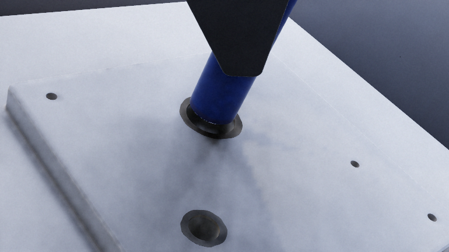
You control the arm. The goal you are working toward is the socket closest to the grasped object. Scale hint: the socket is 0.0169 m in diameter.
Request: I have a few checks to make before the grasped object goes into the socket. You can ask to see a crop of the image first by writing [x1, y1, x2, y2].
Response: [150, 50, 260, 160]
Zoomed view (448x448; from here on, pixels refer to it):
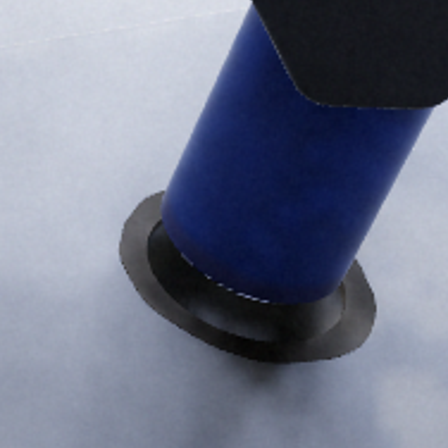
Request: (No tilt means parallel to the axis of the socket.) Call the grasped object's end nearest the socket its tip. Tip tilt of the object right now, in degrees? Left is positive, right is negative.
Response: +4°
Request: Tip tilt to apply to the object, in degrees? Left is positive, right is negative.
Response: -4°
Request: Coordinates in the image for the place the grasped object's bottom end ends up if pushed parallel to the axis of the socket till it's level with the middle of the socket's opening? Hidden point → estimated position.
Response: (240, 270)
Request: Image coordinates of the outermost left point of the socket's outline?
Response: (149, 232)
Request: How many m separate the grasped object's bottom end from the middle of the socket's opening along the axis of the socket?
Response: 0.003 m
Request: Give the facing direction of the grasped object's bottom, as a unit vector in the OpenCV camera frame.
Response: [-0.37, 0.72, 0.59]
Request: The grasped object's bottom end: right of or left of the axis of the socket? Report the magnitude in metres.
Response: Left, 0.001 m
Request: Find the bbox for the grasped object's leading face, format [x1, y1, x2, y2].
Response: [158, 174, 343, 308]
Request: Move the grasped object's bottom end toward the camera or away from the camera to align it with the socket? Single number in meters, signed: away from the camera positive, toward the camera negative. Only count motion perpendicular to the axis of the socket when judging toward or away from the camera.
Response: 0.000
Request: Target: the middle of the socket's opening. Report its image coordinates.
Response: (247, 271)
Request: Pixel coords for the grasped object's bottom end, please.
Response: (252, 239)
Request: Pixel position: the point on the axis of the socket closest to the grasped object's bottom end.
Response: (259, 241)
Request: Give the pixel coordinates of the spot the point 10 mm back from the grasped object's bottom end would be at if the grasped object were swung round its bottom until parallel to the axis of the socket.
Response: (290, 142)
